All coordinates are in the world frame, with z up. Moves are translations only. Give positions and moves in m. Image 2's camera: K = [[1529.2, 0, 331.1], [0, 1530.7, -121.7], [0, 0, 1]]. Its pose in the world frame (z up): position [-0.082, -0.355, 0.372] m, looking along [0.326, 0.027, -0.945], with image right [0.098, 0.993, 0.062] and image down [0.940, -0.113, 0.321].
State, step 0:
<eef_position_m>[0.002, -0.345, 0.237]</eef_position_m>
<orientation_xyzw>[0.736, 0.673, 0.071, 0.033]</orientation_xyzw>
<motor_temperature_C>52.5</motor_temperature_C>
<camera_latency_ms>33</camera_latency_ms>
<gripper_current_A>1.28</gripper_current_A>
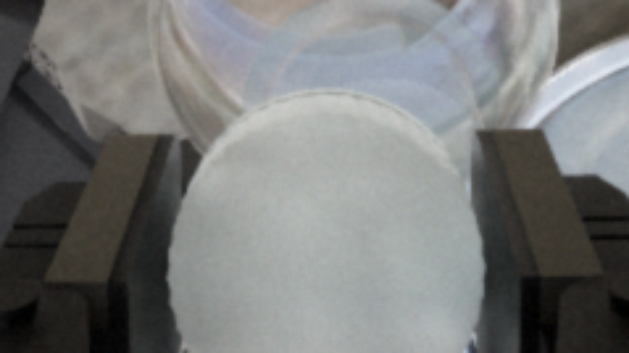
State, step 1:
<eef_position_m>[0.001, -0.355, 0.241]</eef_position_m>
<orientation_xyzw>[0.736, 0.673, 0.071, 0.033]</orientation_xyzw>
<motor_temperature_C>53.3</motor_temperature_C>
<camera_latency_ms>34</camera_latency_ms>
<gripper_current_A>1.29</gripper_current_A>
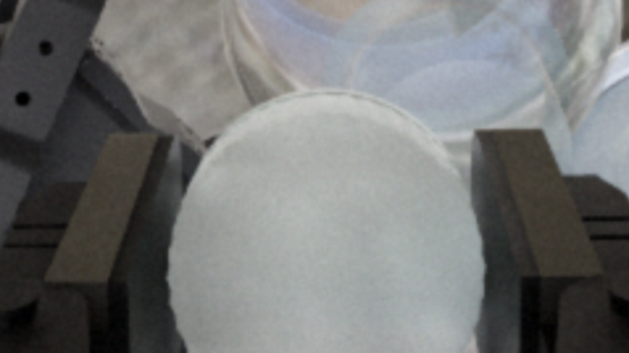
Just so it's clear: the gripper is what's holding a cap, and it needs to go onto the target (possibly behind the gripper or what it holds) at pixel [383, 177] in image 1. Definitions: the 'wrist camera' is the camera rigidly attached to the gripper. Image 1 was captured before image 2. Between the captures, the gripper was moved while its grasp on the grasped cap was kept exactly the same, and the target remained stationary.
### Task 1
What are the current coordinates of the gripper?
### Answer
[0.001, -0.355, 0.241]

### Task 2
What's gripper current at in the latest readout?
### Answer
1.29 A

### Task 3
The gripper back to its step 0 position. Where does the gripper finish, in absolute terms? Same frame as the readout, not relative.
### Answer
[0.002, -0.345, 0.237]
